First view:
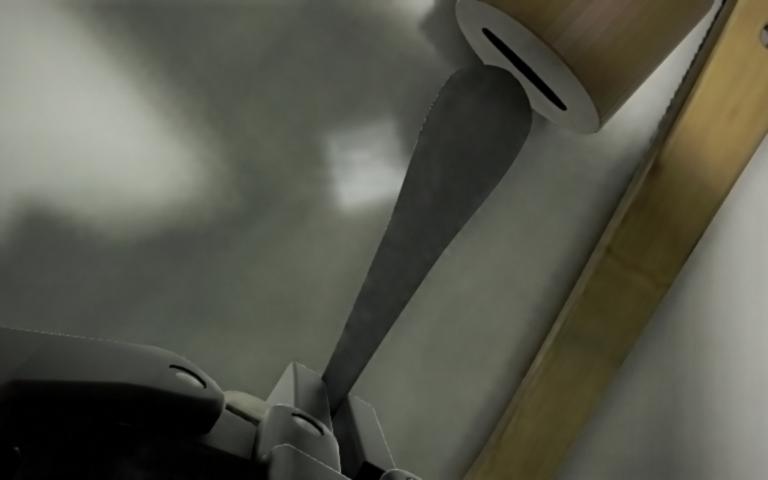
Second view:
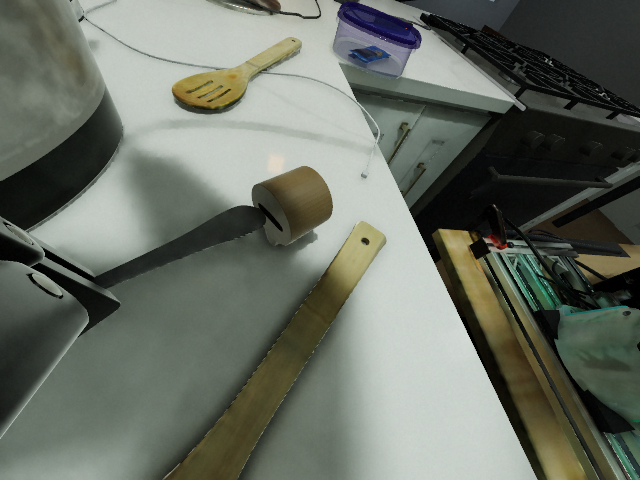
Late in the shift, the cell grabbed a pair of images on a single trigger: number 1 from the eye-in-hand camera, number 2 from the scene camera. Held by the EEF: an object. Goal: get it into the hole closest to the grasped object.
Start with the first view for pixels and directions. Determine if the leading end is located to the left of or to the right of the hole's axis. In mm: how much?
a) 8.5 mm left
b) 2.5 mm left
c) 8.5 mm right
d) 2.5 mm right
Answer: b
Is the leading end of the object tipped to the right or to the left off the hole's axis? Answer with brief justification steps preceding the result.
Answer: Leading end at [507, 72]
50 mm back along its center line: [402, 262]
If it were straight, that would be at [356, 235]
The difference has a component of 50.0 px to the right
At about 4.62 px/mm, that's 50.0 / 4.62 = 10.8 mm
Its tail end leans asin(10.8 / 50) = 12° that way, so its leading end points to the left
Final answer: left
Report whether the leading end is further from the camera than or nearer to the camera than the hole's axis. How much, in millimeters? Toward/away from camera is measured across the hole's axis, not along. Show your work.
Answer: The first view: leading end at [507, 72], hole at [524, 69]
The second view: leading end at [260, 210], hole at [270, 216]
Let g be the gap along the axis, d the offset away from the first view's camera, and s the offset to the right in the first view
s ≈ -2.5 mm
In the first view it looks 3.0 mm out along the axis: 0.96 g + 0.29 d = 3.0
In the second view it looks -6.0 mm across the axis (down is positive): 0.64 d + 0.77 s = -6.0
Solving: g = 5.0 mm, d = -6.4 mm
Final answer: 6.4 mm nearer
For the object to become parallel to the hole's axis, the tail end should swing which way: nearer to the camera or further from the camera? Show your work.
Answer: If it were straight, the object would be seen about 74° from end-on
It's seen about 61° from end-on
Its tail end leans 74 - 61 = 13° nearer to the camera, so its leading end points further from the camera
Final answer: further
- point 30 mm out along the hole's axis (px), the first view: [437, 164]
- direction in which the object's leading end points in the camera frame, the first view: [0.48, -0.85, 0.24]
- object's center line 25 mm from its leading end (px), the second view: [228, 226]
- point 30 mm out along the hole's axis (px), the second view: [227, 238]
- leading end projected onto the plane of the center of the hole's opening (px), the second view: [267, 207]
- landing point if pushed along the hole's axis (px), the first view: [522, 55]
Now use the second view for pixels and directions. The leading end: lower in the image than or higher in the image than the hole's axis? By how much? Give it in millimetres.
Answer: 6.0 mm higher
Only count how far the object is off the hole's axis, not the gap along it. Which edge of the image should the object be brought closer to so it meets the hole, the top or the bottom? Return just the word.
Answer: bottom
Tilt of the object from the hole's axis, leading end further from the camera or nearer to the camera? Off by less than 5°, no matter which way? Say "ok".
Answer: further
